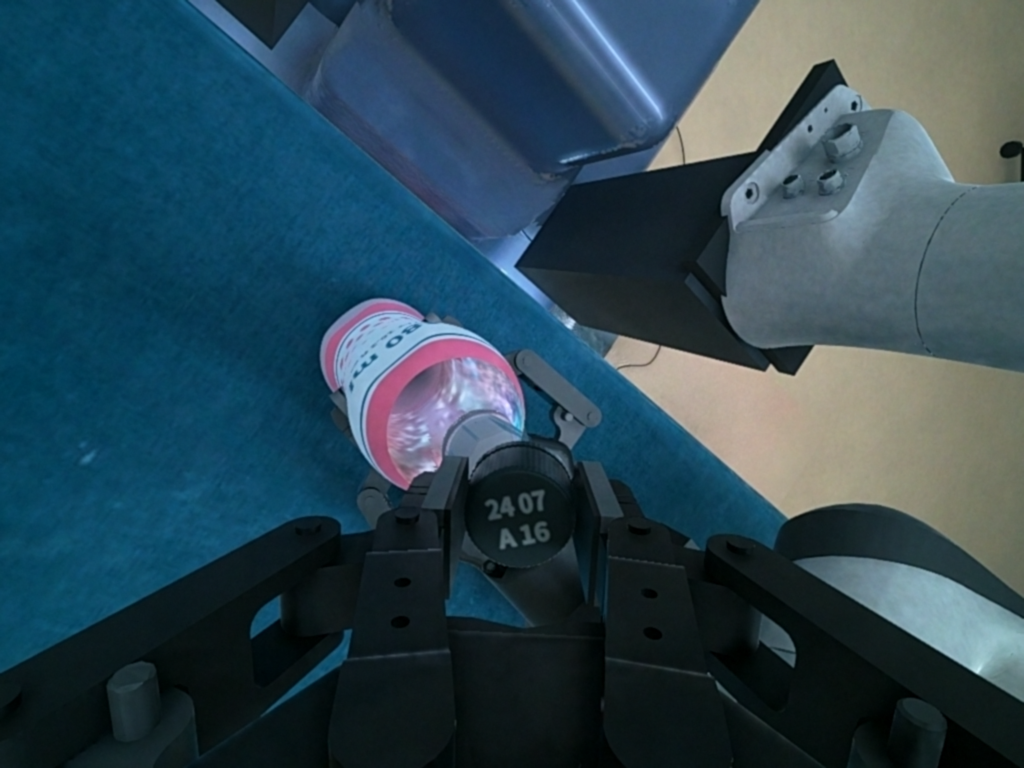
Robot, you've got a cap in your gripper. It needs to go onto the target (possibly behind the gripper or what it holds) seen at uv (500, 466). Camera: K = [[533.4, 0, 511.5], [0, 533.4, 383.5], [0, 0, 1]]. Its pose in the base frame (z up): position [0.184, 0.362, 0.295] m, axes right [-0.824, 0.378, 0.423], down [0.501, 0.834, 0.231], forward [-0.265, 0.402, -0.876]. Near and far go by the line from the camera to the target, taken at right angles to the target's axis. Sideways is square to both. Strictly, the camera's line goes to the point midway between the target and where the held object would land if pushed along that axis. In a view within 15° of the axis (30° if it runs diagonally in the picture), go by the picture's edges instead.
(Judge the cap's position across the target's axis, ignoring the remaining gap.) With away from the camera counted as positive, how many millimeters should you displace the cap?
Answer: -5.8 mm
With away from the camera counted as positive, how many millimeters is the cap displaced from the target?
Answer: 5.8 mm
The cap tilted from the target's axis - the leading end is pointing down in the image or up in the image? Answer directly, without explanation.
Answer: up
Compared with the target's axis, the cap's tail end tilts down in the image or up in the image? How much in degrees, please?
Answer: down, 19°
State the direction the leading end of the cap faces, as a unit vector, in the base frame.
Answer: [-0.40, 0.19, -0.90]
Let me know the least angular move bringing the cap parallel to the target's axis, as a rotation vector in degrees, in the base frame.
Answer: [-11, -24, 0]
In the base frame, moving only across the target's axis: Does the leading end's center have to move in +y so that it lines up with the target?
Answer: no
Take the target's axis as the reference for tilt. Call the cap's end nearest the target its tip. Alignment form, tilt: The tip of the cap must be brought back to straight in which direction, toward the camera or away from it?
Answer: The tip must be brought back 18° toward the camera.
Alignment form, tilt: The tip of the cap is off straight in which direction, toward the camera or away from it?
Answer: The tip is off straight by 18° away from the camera.
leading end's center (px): (520, 489)
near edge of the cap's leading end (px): (486, 451)
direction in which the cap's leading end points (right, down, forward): [0.02, -0.25, 0.97]
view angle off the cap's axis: 26°
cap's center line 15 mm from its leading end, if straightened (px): (543, 511)
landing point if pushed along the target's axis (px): (509, 479)
